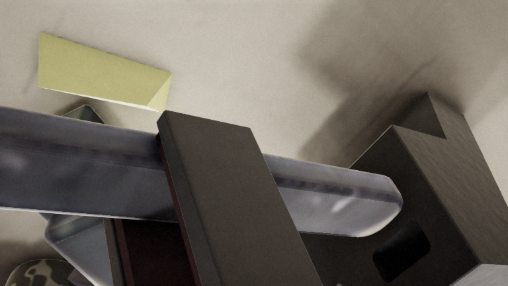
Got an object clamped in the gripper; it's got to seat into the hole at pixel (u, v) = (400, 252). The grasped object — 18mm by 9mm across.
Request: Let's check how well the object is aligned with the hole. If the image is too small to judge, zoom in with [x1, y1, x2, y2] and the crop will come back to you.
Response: [268, 46, 508, 286]
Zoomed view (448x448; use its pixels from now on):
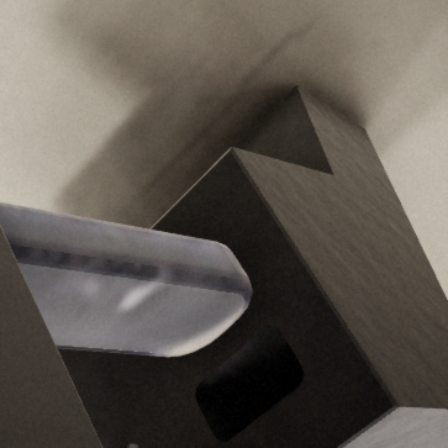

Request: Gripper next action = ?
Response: Twist the object 2° clockwise, as seen from its rear end. Move the object 11.7 mm toward the bottom of the picture and 2.2 mm to the far side. Then guide it straight in.
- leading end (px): (221,303)
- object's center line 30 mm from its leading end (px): (72,284)
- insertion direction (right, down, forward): [0.78, 0.16, 0.61]
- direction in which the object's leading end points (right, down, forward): [0.78, 0.15, 0.60]
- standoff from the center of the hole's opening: 10.3 mm
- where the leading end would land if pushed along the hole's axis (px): (263,309)
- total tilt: 1°
